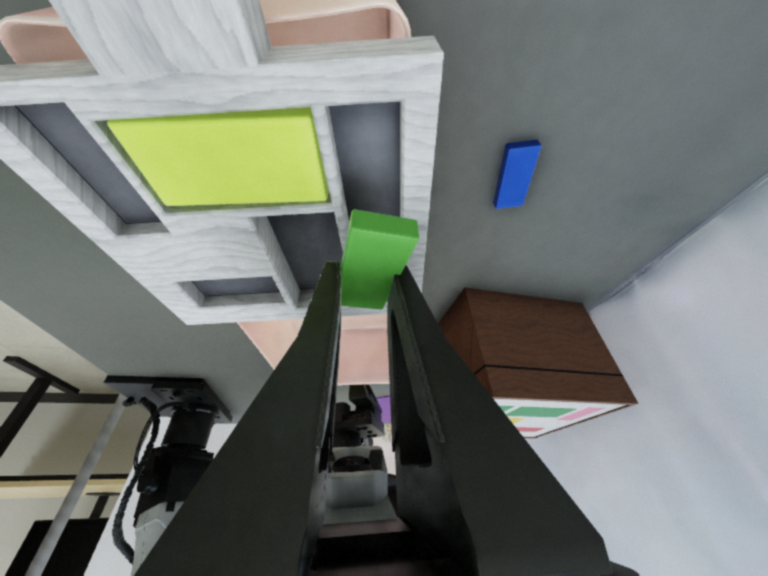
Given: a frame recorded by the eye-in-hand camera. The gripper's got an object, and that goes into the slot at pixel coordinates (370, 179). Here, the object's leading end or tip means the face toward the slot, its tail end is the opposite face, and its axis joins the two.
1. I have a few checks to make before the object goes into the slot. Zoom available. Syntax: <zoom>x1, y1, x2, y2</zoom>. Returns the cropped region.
<zoom>190, 60, 490, 360</zoom>
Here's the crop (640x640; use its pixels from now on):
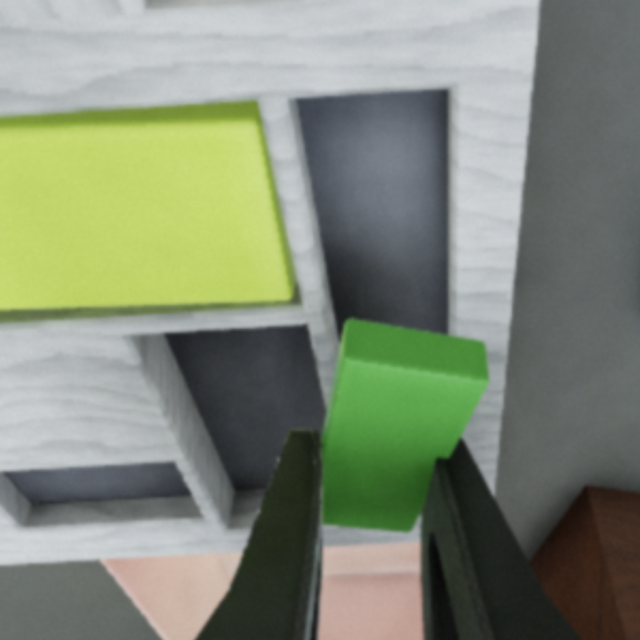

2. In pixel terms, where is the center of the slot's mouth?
[384, 255]

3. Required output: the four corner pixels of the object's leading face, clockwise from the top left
[345, 314], [487, 338], [410, 499], [310, 488]

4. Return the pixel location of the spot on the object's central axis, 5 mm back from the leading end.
[384, 451]

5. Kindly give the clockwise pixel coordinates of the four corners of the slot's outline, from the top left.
[284, 97], [455, 87], [452, 364], [335, 370]

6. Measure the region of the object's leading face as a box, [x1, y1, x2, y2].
[310, 314, 487, 499]

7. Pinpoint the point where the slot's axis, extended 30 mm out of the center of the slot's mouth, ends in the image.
[385, 386]

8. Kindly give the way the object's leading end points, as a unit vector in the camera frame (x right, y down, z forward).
[-0.02, -0.85, 0.53]

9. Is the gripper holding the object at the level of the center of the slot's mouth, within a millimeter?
no

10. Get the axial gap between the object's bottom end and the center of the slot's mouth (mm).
20.2

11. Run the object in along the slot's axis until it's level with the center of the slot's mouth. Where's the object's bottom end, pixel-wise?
[383, 344]

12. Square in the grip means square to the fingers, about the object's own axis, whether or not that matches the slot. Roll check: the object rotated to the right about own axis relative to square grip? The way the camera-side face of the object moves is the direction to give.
yes

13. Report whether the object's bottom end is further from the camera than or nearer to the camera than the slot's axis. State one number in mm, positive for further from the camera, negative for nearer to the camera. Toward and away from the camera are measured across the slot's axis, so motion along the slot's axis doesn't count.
17.5

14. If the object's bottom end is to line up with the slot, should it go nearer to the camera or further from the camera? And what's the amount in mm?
17.5 mm nearer

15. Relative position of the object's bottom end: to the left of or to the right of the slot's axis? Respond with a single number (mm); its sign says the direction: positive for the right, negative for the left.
-0.2

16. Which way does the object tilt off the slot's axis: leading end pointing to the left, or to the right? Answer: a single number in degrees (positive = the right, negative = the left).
1

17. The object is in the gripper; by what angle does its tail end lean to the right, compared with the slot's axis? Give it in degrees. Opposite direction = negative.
-1

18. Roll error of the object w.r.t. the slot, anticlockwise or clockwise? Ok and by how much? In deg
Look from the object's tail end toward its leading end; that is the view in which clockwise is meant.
16° clockwise

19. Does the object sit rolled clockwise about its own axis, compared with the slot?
yes

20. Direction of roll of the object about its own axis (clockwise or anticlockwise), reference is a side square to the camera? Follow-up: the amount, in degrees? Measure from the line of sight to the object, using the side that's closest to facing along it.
12° clockwise

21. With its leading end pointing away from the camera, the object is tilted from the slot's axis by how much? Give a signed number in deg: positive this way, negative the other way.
-6
